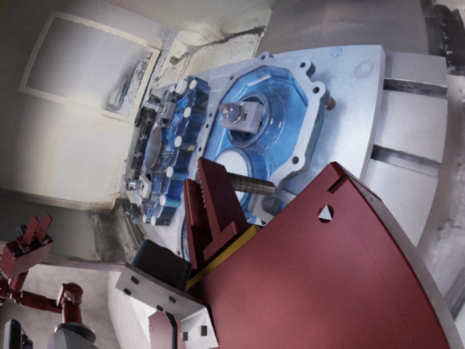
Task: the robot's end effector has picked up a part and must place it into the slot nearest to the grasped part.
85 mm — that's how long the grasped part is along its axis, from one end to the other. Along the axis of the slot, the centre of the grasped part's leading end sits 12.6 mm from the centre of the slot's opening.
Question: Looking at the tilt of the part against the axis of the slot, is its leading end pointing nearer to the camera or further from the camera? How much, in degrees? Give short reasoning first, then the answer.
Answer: If it were straight, the part would be seen about 39° from end-on
It's seen about 38° from end-on
Its back end leans 39 - 38 = 1° nearer to the camera, so its leading end points further from the camera
Final answer: Further, 1°

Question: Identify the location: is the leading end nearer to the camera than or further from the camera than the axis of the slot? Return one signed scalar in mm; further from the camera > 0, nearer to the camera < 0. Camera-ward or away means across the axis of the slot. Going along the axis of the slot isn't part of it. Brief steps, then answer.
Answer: Leading end at (269, 188), slot at (278, 208)
Gap along the axis ≈ 12.6 mm
Pushed straight in, it lands at (276, 190)
Its miss has a component of 4.7 px further from the camera
Scale that way ≈ 0.76 px/mm
Offset = 4.7 / 0.76 = 6.2 mm
Final answer: 6.2
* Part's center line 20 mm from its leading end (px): (256, 186)
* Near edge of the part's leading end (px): (275, 189)
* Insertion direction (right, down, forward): [0.74, 0.17, 0.65]
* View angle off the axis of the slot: 36°
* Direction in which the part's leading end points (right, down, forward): [0.74, 0.16, 0.66]
